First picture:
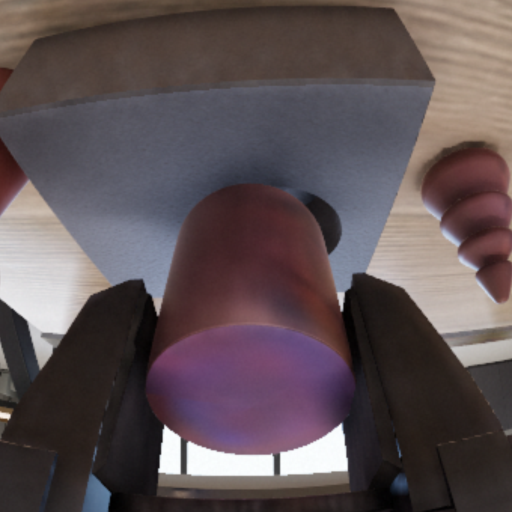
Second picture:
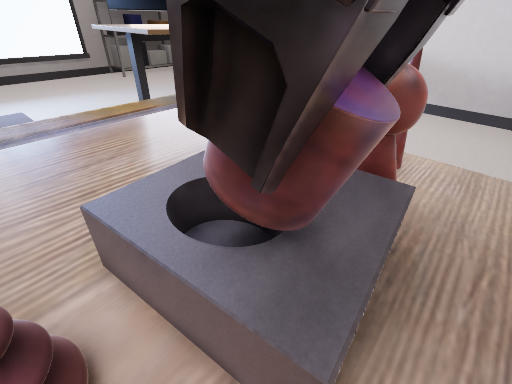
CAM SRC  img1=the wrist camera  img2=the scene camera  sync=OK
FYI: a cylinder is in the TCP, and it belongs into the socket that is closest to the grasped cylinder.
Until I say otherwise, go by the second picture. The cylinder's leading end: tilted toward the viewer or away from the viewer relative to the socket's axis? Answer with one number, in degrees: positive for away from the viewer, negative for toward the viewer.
16

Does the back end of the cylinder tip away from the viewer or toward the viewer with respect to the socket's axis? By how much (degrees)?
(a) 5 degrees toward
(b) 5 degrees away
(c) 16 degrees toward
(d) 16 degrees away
c

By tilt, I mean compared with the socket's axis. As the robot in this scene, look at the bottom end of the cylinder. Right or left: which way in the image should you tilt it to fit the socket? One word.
right

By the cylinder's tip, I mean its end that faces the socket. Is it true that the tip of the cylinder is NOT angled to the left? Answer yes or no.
no

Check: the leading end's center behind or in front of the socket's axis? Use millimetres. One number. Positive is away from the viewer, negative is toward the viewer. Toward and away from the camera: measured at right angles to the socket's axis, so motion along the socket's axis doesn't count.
-2.8

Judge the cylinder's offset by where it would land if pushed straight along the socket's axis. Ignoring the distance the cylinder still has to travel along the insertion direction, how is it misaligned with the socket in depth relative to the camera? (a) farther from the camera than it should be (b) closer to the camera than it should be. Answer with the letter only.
b
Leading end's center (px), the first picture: [250, 259]
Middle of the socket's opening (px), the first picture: [270, 239]
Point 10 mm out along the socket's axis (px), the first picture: [271, 271]
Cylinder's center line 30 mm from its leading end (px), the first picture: [249, 359]
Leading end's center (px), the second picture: [260, 180]
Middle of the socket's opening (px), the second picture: [227, 204]
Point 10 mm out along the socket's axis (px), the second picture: [226, 180]
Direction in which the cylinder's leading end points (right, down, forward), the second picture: [-0.35, 0.62, 0.70]
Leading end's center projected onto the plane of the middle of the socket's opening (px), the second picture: [259, 209]
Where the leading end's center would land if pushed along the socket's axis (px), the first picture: [250, 218]

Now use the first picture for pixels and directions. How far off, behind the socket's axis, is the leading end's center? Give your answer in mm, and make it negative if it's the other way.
-10.6

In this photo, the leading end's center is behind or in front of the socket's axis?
In front

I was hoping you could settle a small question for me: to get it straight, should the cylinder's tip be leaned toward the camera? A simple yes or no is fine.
Yes

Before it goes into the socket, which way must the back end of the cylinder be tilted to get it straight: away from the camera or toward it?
The back end must be tilted 24° away from the camera.
